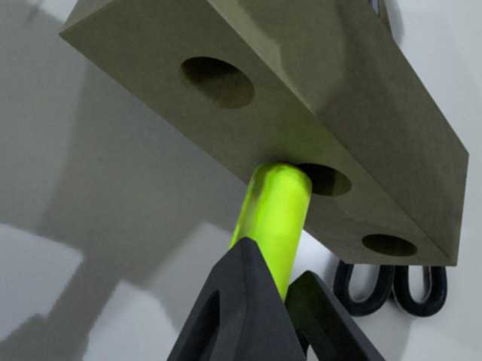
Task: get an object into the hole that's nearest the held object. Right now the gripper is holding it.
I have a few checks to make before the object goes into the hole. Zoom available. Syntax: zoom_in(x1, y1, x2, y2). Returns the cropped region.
zoom_in(220, 110, 420, 310)
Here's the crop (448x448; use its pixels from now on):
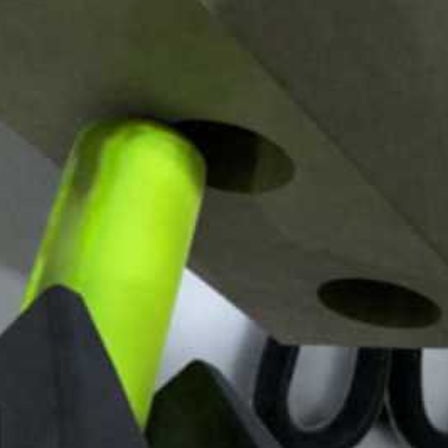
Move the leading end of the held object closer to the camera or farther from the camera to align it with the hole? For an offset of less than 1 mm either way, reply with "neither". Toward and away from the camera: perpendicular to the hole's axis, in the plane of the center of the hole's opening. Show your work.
Leading end at [142, 152], hole at [221, 158]
Gap along the axis ≈ 2.2 mm
Pushed straight in, it lands at [146, 137]
Its miss has a component of 0.8 px closer to the camera
Scale that way ≈ 3.57 px/mm
Offset = 0.8 / 3.57 = 0.2 mm
=> neither
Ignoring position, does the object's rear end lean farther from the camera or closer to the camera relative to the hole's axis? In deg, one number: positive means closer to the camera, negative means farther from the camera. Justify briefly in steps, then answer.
Leading end at [142, 152]
20 mm back along its center line: [102, 289]
If it were straight, that would be at [101, 295]
The difference has a component of 5.4 px closer to the camera
At about 2.75 px/mm, that's 5.4 / 2.75 = 2.0 mm
Its rear end leans asin(2.0 / 20) = 6° that way, so its leading end points farther from the camera
=> 6
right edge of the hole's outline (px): [293, 177]
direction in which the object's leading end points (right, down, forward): [0.28, -0.82, 0.50]
